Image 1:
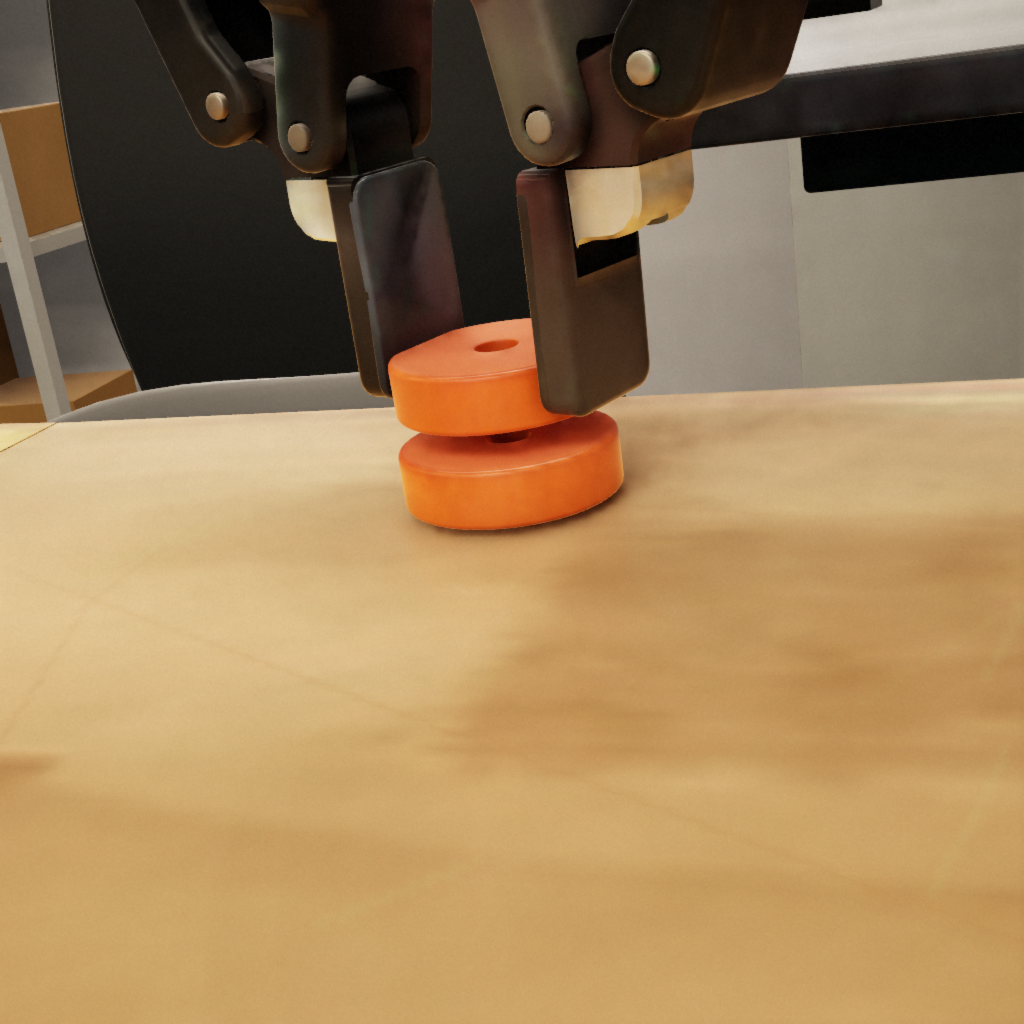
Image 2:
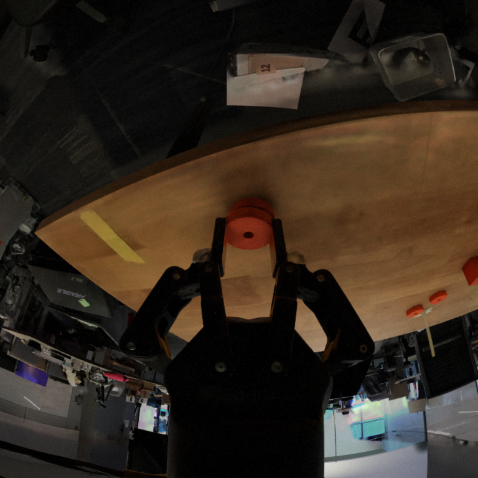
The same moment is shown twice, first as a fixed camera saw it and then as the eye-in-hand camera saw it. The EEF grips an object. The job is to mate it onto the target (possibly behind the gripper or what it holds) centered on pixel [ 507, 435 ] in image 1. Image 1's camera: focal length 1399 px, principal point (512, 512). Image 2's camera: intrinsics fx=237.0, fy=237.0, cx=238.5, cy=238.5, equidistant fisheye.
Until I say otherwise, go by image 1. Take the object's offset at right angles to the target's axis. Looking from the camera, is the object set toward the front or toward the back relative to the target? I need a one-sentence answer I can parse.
It is set toward the back.
